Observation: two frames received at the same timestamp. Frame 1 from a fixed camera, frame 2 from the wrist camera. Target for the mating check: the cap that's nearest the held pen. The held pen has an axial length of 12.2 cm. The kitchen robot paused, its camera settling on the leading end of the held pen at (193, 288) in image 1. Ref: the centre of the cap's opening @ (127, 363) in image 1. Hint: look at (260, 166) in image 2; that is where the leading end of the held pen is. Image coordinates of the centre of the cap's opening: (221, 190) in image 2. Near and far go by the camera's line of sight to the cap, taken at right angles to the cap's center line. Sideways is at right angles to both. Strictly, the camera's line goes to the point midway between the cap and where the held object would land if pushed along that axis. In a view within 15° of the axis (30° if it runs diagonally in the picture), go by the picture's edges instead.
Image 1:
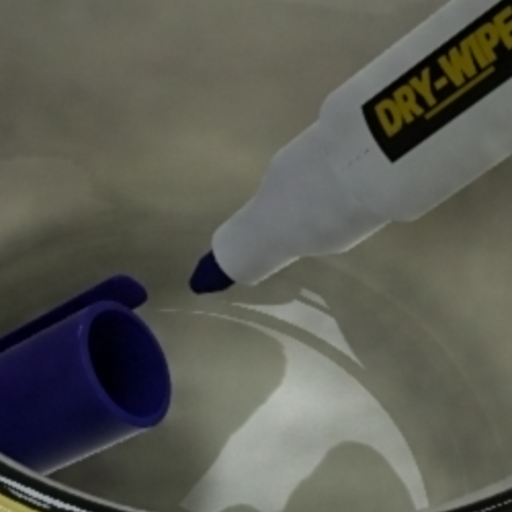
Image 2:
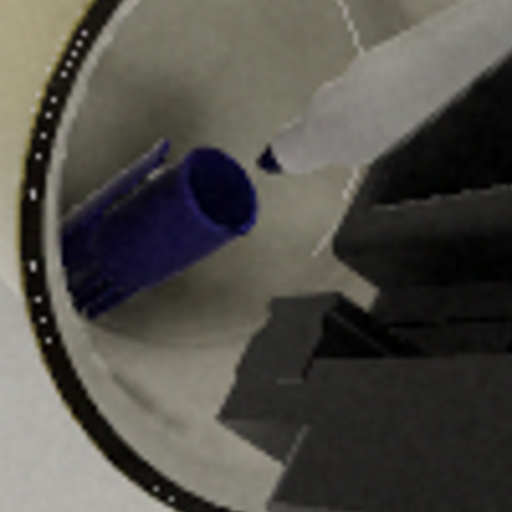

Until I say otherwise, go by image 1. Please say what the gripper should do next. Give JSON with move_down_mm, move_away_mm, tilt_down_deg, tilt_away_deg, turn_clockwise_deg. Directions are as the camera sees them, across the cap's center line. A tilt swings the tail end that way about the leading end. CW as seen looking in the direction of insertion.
{"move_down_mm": 4.2, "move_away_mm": 1.4, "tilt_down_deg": 7, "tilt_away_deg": 7, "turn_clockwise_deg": 0}

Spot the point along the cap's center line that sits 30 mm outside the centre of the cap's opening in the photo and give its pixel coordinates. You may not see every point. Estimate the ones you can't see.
(341, 258)

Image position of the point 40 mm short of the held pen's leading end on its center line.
(461, 92)

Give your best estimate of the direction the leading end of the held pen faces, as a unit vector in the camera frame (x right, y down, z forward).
[-0.52, 0.37, 0.77]

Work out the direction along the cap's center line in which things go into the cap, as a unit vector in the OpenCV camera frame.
[-0.66, 0.30, 0.68]

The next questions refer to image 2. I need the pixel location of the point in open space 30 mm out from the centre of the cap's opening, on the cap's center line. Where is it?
(350, 103)

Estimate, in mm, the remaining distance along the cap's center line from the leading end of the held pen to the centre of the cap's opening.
13.1 mm

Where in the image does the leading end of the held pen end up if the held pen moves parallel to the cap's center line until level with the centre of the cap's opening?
(206, 202)

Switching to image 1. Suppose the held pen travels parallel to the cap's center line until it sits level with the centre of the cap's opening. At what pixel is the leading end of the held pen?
(104, 333)
